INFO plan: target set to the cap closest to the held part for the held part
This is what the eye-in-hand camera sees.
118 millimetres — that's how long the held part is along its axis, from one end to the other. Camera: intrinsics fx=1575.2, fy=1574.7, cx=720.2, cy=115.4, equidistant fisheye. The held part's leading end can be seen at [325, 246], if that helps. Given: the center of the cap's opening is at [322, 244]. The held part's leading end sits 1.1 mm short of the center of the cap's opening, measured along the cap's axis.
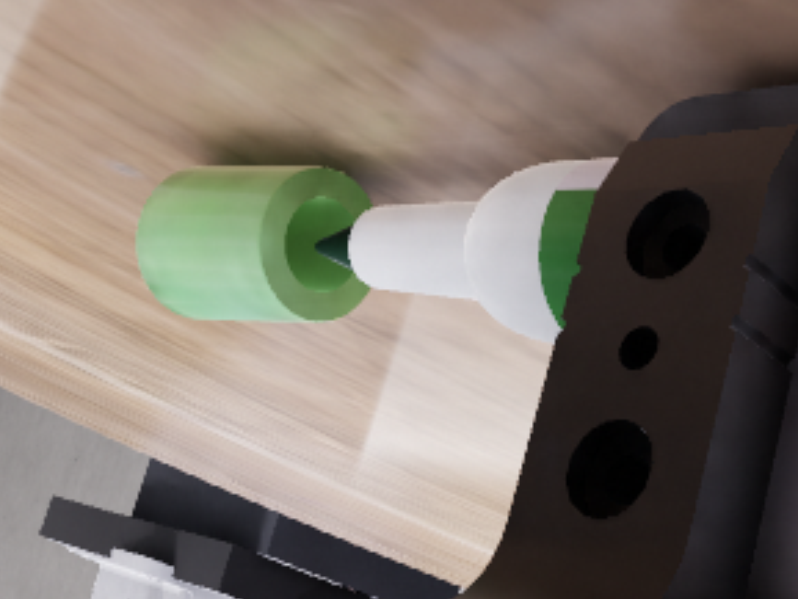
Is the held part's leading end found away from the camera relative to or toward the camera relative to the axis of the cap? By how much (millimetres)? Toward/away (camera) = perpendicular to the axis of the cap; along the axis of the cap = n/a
Toward, 0.4 mm
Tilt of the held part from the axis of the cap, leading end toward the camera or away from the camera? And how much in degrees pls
Toward, 3°
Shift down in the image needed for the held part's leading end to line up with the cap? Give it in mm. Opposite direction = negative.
-0.2
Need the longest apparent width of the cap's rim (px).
95 px
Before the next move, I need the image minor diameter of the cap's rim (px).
75 px
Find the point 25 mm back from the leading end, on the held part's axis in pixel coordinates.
[508, 251]
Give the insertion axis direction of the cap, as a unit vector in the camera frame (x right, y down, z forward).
[-0.79, 0.05, 0.61]
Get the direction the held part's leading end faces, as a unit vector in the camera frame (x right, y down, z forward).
[-0.82, 0.04, 0.57]
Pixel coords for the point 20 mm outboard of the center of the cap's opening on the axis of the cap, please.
[455, 245]
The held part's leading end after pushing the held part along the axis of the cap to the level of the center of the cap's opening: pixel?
[319, 246]
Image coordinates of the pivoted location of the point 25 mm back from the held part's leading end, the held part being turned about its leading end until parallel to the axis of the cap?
[498, 247]
